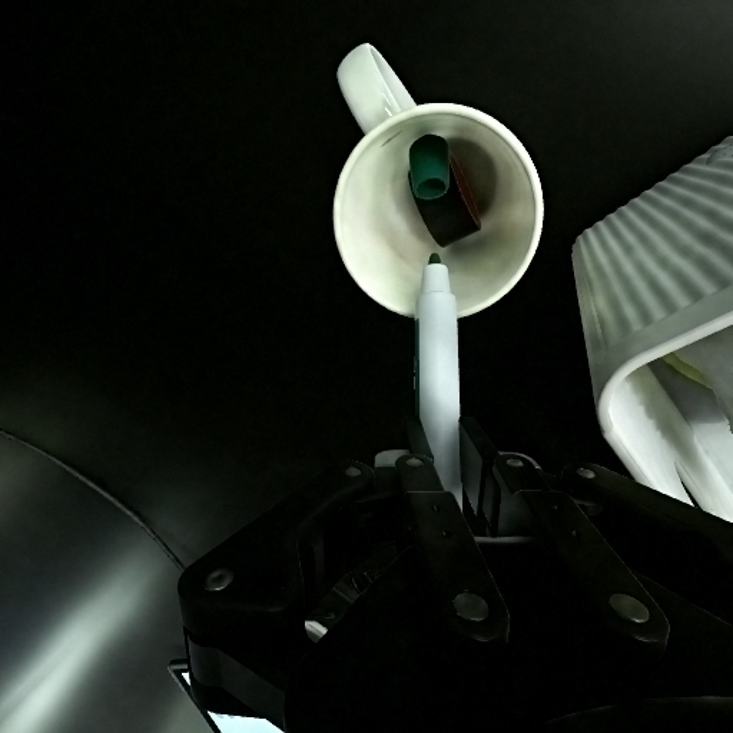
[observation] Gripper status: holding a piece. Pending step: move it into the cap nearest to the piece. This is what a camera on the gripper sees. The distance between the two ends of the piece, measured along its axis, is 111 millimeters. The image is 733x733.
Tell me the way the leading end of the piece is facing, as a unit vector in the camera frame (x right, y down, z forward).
[0.02, -0.98, 0.22]
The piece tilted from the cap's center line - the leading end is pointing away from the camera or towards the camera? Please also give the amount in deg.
towards, 4°
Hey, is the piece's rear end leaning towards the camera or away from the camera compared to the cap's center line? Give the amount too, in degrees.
away, 4°
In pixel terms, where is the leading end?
(434, 254)
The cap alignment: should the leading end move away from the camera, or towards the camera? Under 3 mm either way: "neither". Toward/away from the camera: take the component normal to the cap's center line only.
neither
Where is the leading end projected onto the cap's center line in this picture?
(433, 255)
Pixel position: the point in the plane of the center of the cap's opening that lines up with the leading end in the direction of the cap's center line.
(432, 187)
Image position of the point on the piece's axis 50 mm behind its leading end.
(436, 364)
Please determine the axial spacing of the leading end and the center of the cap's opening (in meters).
0.0351 m
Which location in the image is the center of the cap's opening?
(431, 189)
